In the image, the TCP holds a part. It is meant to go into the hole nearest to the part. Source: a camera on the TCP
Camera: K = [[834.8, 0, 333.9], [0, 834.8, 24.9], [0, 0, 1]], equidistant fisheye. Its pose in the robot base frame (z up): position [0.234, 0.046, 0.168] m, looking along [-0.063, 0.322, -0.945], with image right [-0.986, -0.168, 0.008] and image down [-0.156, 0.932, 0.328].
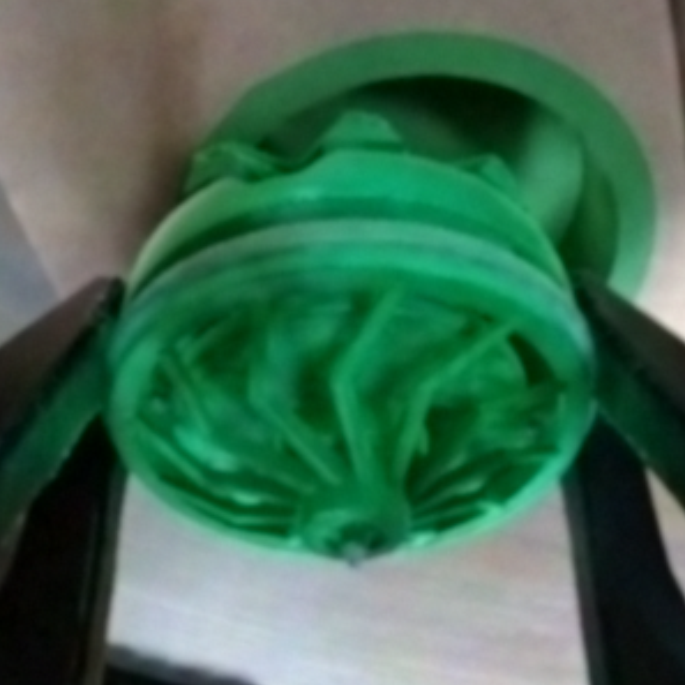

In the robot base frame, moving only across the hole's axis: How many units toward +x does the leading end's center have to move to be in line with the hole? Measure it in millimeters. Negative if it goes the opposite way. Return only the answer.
-8.9
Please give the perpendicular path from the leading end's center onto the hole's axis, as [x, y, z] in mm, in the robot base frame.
[-8.9, -2.0, 0.0]
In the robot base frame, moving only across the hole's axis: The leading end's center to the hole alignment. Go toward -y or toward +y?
-y
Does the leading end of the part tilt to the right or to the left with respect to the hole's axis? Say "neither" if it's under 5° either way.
neither
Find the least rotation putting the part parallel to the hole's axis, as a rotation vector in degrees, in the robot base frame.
[5, 1, 0]
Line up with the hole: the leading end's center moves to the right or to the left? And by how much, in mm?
9.1 mm right
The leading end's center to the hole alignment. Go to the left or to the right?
Right
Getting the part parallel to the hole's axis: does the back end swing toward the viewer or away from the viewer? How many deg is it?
5° toward
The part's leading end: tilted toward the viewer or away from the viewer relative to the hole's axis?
Toward
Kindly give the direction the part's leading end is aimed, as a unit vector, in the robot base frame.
[0.01, -0.09, -1.00]
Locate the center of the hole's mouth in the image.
(418, 264)
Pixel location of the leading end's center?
(345, 286)
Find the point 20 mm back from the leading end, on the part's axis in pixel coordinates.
(349, 413)
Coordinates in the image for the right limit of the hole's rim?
(620, 237)
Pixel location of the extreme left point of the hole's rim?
(211, 282)
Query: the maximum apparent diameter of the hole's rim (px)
411
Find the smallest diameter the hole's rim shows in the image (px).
331
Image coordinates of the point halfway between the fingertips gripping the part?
(348, 320)
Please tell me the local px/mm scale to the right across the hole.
8.0
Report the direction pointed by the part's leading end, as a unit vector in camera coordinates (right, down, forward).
[-0.01, -0.41, 0.91]
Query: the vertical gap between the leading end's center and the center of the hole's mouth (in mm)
3.7
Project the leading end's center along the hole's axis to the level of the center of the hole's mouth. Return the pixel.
(345, 268)
